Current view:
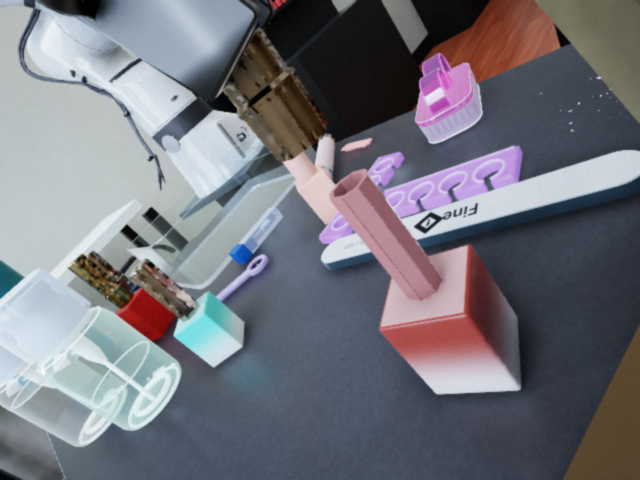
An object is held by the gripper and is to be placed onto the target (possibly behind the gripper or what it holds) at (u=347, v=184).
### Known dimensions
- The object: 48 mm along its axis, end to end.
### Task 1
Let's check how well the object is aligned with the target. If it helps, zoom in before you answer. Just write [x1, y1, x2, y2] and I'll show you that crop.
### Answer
[190, 0, 410, 220]
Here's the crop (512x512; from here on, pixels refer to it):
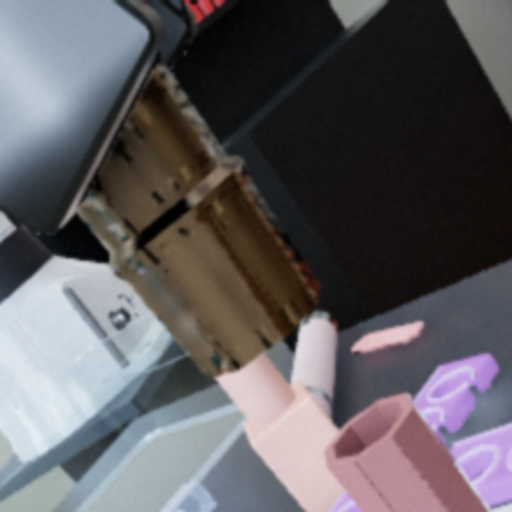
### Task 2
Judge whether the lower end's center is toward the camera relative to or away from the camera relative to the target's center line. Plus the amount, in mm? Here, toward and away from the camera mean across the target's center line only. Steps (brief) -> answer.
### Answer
Lower end at [264, 331], target at [367, 429]
Gap along the axis ≈ 16.8 mm
Pushed straight on, it lands at [348, 440]
Its miss has a component of 3.3 px away from the camera
Scale that way ≈ 2.9 px/mm
Offset = 3.3 / 2.9 = 1.1 mm
So: away, 1.1 mm
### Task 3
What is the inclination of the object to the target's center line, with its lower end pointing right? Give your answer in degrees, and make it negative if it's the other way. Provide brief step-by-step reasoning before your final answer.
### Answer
Lower end at [264, 331]
20 mm back along its center line: [151, 180]
If it were straight, that would be at [149, 182]
The difference has a component of 3.0 px right
At about 9.52 px/mm, that's 3.0 / 9.52 = 0.3 mm
Its top leans asin(0.3 / 20) = 1° that way, so its lower end points left
So: -1
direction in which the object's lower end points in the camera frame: [0.58, 0.70, 0.42]
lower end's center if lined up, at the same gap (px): [283, 319]
